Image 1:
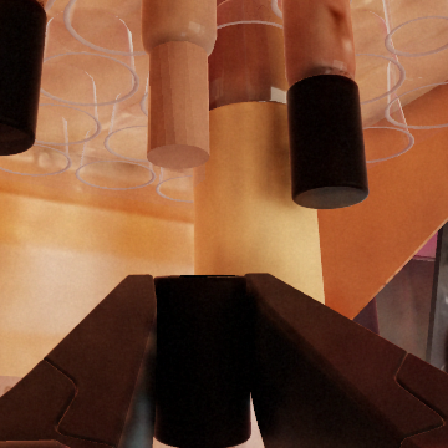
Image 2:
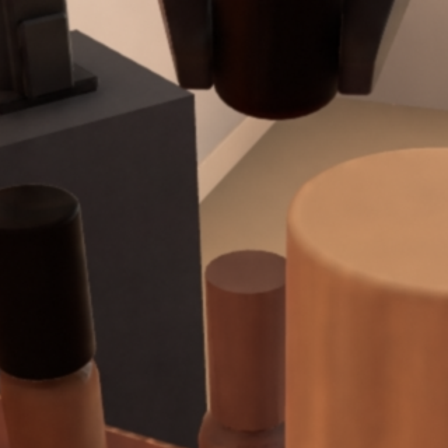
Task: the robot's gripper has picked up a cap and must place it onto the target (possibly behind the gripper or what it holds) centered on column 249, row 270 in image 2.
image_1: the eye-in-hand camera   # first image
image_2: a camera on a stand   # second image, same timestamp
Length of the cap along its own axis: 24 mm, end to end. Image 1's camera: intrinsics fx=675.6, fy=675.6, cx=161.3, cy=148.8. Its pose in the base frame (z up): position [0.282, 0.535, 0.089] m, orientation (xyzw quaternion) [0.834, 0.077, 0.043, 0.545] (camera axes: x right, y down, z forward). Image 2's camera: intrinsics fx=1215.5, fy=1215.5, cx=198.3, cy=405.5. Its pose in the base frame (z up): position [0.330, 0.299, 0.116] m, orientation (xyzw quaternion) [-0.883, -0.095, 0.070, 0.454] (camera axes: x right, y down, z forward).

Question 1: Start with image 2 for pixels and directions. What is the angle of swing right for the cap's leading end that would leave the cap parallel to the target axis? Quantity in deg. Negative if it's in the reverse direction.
1

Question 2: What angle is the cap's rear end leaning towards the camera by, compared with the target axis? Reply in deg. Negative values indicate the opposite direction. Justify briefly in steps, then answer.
If it were straight, the cap would be seen about 69° from end-on
It's seen about 55° from end-on
Its rear end leans 69 - 55 = 14° towards the camera, so its leading end points away from the camera
Answer: 14

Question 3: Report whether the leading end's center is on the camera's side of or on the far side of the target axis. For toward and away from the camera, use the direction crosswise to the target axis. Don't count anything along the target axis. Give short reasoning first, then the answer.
Image 2: leading end at (276, 83), target at (249, 270)
Image 1: leading end at (199, 275), target at (177, 157)
Let g be the gap along the axis, d the offset away from image 2's camera, and s the offset to the right in image 2
s ≈ 3.4 mm
In image 2 it looks 21.4 mm out along the axis: 0.87 g + 0.49 d - 0.01 s = 21.4
In image 1 it looks 18.5 mm out along the axis: 0.92 g - 0.39 d = 18.5
Solving: g = 22.1 mm, d = 4.6 mm
Answer: far side
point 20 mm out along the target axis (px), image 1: (177, 270)
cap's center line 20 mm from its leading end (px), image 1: (202, 410)
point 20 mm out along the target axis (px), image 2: (247, 115)
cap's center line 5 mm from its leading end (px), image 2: (277, 45)
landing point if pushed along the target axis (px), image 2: (276, 253)
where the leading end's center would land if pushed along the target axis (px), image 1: (198, 146)

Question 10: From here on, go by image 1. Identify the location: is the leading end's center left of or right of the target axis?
right
